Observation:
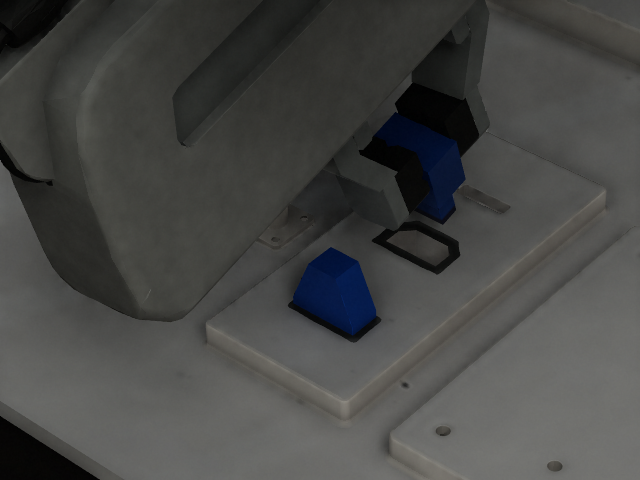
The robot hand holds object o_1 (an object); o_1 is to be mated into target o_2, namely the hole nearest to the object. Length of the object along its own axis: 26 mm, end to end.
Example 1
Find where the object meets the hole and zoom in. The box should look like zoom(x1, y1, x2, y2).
zoom(300, 60, 510, 270)
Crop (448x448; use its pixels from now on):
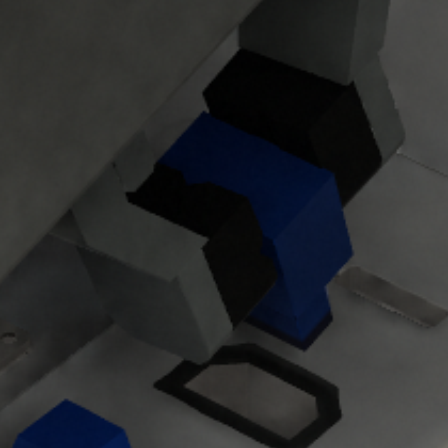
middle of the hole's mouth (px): (258, 393)
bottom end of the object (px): (273, 305)
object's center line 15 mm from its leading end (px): (253, 230)
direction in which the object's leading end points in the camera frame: [0.21, 0.61, 0.77]
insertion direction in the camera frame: [0.03, 0.78, 0.63]
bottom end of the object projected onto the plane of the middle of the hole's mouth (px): (273, 400)
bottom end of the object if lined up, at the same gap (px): (258, 298)
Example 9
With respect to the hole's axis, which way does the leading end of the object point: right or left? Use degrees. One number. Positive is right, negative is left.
10
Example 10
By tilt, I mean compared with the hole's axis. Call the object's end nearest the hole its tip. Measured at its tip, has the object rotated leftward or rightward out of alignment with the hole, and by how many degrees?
Rightward, 10°
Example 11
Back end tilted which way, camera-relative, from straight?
Toward the camera.
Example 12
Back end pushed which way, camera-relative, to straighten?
Away from the camera.
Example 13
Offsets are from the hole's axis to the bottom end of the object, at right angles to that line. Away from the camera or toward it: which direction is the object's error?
Toward the camera.
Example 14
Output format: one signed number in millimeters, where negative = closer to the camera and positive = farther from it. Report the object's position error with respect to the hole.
-1
